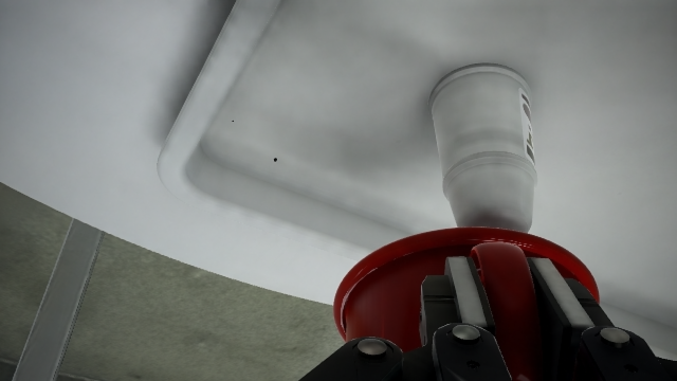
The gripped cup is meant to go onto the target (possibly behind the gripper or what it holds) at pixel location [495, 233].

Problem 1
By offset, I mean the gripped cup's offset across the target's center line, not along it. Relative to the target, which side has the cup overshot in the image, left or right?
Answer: Left

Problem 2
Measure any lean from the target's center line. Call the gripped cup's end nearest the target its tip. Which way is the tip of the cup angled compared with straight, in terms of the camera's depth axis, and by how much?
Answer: Away from the camera, 7°

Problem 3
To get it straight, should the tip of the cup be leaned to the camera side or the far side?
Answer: Lean it 7° to the camera side.

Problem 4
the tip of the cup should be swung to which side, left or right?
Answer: right
